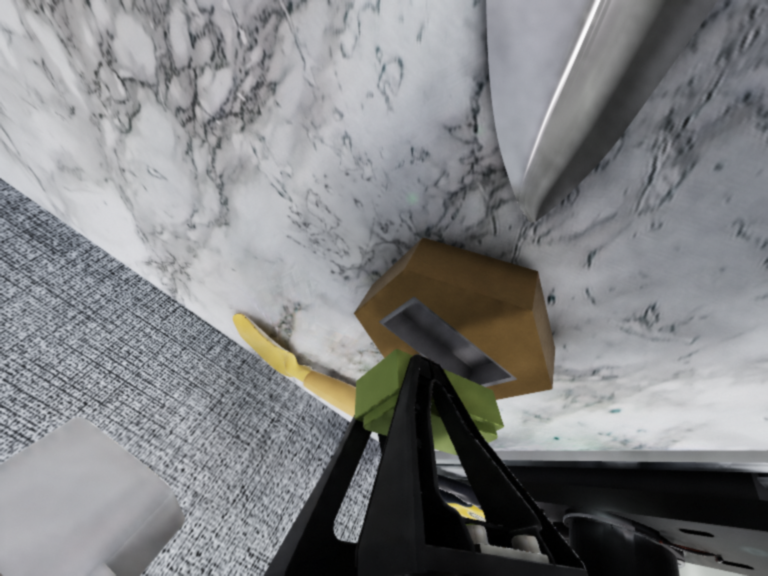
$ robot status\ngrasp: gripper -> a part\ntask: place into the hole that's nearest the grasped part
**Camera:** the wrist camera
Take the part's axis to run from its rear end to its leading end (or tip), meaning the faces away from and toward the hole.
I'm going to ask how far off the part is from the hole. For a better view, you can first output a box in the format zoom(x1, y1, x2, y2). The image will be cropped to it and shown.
zoom(360, 230, 590, 460)
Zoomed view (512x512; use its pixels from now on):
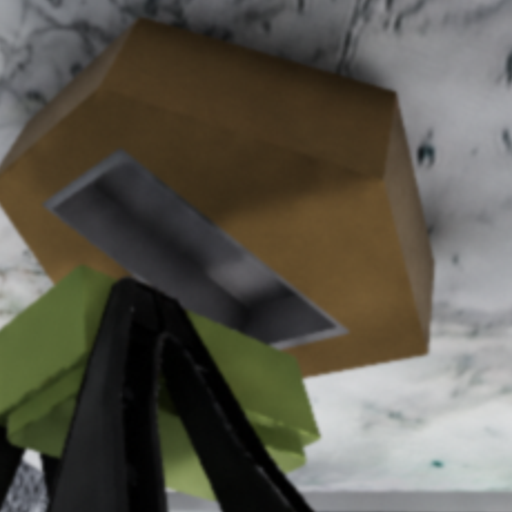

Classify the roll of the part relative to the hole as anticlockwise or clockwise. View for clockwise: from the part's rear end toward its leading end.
Clockwise

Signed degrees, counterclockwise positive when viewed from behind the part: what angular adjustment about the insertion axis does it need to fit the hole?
+4

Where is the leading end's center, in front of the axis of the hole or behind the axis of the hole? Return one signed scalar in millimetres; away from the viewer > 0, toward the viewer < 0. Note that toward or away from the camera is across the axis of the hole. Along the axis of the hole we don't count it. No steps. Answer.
1.0

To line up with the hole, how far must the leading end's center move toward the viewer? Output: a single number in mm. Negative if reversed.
1.0

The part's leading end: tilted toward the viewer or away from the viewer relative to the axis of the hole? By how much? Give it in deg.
Away, 6°

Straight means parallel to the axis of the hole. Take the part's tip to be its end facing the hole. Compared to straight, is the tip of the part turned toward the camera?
No

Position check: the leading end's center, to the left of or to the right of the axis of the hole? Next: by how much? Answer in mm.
Left, 2.2 mm

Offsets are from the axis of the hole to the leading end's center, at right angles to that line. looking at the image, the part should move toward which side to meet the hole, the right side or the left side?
the right side

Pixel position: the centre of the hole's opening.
(188, 265)

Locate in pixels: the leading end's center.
(148, 346)

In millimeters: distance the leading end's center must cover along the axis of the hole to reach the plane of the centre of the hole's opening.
23.3 mm

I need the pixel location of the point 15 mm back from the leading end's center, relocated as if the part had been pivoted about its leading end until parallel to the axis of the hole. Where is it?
(125, 408)

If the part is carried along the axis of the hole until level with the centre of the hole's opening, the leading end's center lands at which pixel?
(178, 264)
